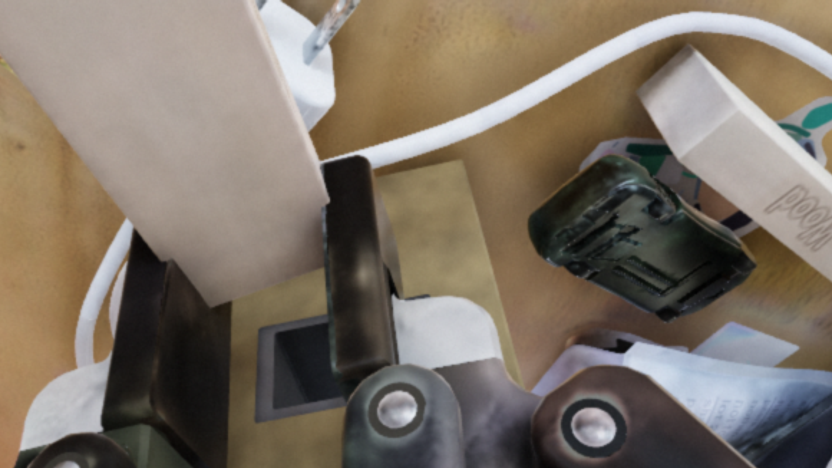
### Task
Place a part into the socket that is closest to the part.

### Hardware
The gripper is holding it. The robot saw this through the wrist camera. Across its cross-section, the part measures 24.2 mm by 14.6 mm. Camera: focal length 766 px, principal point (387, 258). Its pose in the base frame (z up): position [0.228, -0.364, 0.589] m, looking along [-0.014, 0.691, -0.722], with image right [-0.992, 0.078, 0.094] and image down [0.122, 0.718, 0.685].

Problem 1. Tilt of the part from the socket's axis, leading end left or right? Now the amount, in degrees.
4 deg right
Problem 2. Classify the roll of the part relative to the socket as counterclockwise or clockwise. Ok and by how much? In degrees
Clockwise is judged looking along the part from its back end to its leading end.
9 deg counterclockwise
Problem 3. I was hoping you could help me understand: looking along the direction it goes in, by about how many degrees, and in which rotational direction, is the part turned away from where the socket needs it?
9° counterclockwise
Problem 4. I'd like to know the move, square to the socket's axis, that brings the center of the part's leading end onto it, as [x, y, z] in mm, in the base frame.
[-5.3, -0.6, -2.0]
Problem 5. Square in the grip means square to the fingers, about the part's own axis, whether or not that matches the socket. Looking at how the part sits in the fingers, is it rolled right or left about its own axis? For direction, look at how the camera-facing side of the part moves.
Right
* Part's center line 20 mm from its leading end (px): (219, 162)
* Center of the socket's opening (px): (346, 355)
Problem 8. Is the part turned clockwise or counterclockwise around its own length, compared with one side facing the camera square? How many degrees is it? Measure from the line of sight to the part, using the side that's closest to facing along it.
12 deg clockwise
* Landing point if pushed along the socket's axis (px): (318, 369)
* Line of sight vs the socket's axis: 41 deg
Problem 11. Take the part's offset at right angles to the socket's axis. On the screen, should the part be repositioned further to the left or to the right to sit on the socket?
It should be repositioned further to the right.
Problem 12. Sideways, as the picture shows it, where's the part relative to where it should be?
Too far left
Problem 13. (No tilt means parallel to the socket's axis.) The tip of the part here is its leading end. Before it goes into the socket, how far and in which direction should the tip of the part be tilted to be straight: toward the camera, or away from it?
9° toward the camera
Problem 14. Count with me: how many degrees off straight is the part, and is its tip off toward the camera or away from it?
9 degrees, away from the camera.
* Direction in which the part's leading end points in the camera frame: [0.20, 0.56, 0.80]
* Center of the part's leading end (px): (267, 248)
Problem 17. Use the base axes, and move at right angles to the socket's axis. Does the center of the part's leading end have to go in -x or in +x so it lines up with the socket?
-x
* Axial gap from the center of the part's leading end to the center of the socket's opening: 31.0 mm
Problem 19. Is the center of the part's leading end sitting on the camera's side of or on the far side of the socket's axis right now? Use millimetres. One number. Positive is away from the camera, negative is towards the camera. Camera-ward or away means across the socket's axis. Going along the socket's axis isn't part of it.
-0.7
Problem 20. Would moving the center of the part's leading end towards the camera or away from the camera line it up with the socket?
Away
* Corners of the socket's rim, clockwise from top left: (274, 332), (414, 305), (426, 380), (272, 410)
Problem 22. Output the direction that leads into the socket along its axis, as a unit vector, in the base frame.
[-0.11, 0.99, 0.00]
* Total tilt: 10 deg
